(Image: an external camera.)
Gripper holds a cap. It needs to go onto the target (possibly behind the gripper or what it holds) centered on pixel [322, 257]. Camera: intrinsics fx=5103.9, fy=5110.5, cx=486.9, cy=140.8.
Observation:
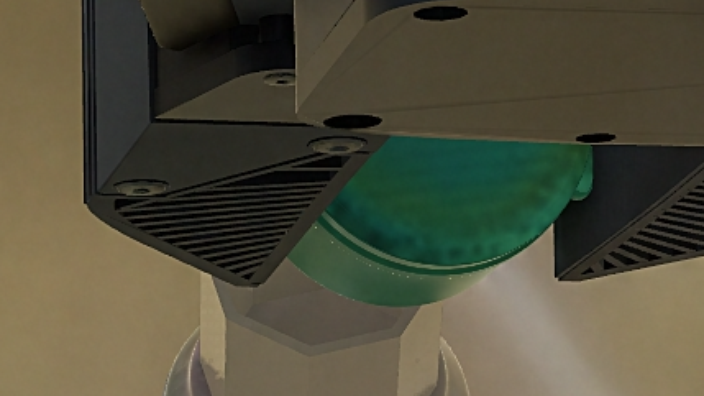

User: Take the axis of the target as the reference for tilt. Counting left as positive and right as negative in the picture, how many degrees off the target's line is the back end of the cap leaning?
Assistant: -11°
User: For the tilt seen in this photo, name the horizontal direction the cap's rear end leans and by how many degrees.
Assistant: Right, 11°
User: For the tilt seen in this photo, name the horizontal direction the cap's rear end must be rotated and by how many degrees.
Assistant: Left, 11°
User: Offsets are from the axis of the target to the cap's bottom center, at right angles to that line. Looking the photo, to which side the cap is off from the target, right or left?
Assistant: Right
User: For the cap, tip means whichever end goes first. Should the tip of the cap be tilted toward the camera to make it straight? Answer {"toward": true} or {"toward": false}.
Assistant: {"toward": true}
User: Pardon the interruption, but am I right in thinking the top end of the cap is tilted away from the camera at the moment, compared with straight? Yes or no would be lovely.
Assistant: No
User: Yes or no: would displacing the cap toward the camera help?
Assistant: Yes
